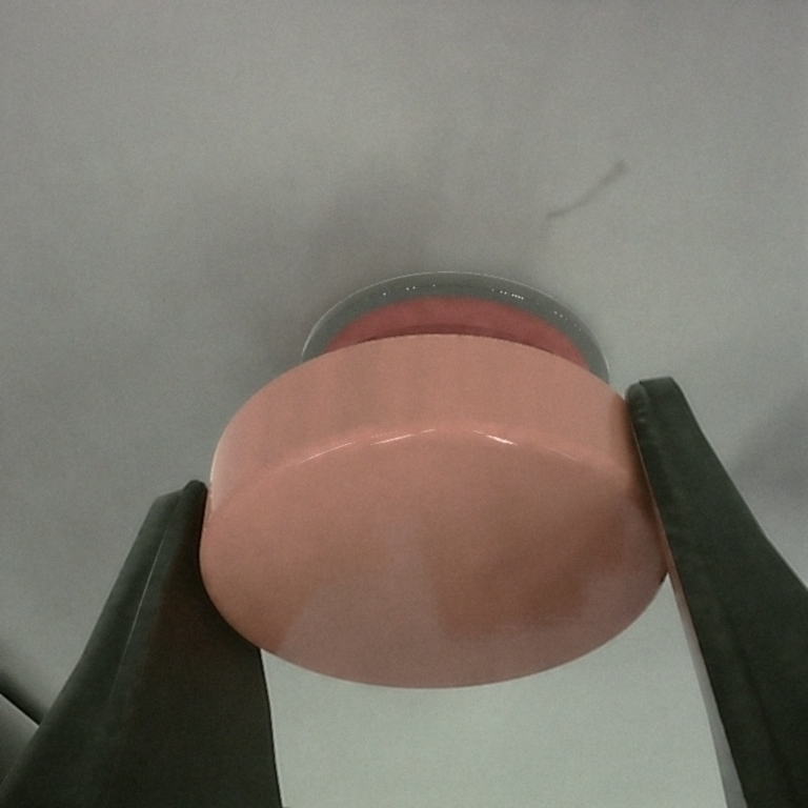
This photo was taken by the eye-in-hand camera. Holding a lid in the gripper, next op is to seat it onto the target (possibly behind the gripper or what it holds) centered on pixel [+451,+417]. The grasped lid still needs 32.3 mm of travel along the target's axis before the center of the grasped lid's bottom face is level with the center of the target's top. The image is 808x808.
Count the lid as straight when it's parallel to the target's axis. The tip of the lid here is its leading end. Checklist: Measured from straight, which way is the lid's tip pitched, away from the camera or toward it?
The tip is pitched 7° away from the camera.

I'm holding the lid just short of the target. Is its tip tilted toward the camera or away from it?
Away from the camera.

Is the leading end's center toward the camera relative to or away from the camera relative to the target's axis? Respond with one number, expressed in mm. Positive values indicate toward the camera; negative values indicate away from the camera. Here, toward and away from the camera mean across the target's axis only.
27

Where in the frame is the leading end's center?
(431, 494)

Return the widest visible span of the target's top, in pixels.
281

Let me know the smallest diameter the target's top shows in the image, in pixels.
167

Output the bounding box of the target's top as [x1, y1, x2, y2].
[312, 324, 593, 491]

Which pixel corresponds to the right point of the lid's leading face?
(648, 494)

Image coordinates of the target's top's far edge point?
(445, 491)

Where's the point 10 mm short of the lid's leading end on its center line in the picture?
(434, 560)

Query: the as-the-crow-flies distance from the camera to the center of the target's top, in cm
15.8 cm

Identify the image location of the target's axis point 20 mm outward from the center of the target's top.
(444, 518)

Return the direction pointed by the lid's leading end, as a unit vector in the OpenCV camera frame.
[-0.01, -0.73, 0.69]

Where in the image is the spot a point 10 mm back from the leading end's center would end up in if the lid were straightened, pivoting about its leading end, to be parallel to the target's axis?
(426, 565)

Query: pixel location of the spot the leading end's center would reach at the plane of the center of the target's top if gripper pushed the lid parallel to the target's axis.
(445, 309)
